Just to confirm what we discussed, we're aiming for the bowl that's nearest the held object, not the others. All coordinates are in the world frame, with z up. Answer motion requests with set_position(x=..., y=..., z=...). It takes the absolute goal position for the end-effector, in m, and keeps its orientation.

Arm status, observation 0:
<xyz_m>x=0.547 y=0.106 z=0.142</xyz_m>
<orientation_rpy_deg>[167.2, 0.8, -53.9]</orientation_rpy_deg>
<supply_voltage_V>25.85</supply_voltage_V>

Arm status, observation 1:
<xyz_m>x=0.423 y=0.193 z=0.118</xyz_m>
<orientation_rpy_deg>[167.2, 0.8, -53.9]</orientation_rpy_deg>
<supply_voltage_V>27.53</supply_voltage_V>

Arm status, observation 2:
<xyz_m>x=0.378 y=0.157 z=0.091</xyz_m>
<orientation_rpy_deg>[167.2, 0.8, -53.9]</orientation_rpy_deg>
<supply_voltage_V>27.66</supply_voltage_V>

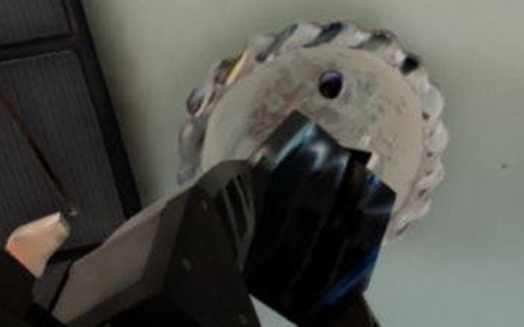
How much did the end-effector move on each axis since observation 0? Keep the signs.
x=-0.169 y=0.051 z=-0.051
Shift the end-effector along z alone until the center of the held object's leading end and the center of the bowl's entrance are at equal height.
set_position(x=0.378, y=0.157, z=0.063)
